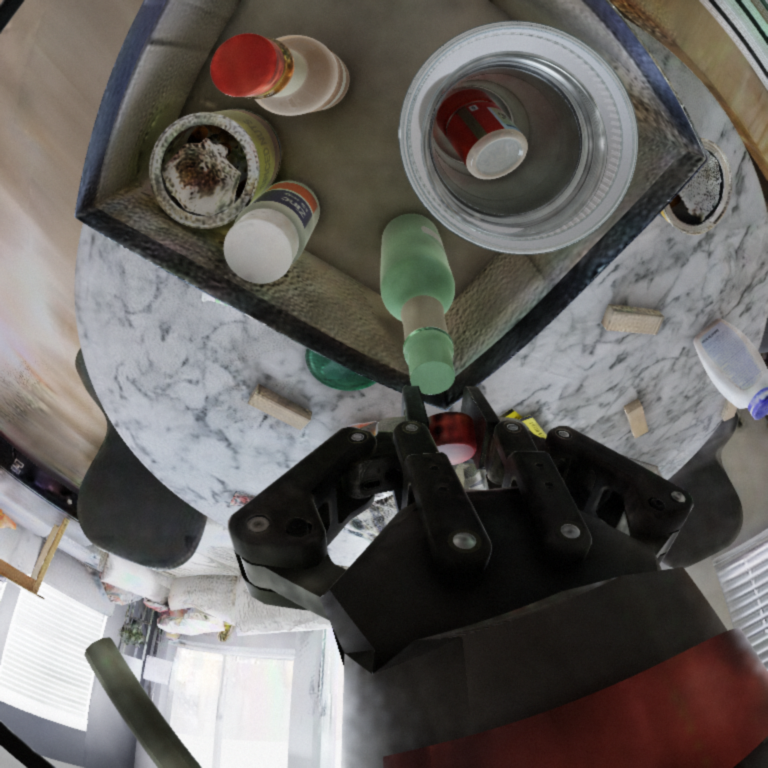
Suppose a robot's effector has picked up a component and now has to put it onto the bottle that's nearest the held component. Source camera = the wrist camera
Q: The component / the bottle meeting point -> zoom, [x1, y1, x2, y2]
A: [360, 340, 500, 480]
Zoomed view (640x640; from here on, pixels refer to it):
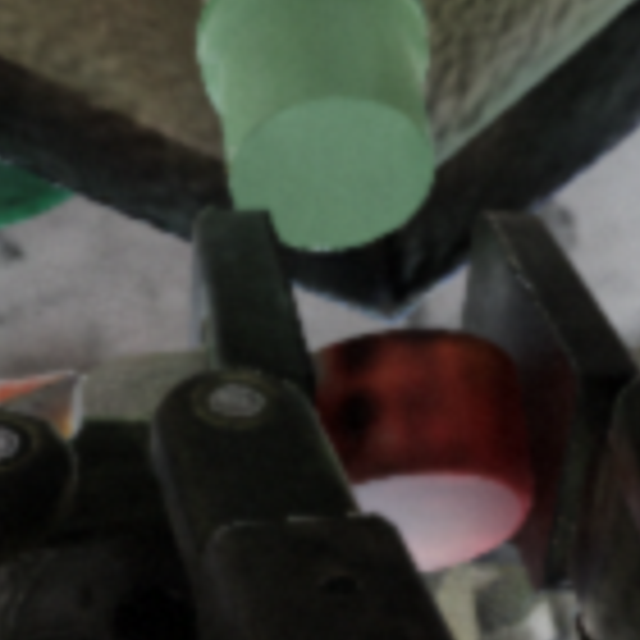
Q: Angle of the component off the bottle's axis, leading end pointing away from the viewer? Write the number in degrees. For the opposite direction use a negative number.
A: -11
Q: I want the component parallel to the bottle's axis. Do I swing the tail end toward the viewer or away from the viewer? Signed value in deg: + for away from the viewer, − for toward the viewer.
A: -11
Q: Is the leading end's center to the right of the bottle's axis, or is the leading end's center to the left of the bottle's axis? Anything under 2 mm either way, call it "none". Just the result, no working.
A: right
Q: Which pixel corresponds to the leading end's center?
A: x=389, y=395
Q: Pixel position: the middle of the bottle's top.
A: x=332, y=176
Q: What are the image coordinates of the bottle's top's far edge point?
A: x=343, y=249
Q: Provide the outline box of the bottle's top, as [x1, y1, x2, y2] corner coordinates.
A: [228, 95, 435, 250]
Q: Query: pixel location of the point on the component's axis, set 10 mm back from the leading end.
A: x=402, y=492
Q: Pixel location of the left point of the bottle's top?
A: x=228, y=191
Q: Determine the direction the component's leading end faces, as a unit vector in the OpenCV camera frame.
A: [-0.03, -0.80, 0.60]
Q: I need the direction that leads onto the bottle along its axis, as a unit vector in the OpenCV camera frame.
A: [0.00, -0.68, 0.73]
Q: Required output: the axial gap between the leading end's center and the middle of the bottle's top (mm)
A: 30.4
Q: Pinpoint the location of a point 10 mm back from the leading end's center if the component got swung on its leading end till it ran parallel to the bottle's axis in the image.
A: x=401, y=481
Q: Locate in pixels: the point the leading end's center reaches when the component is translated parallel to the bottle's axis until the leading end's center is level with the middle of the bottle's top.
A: x=356, y=172
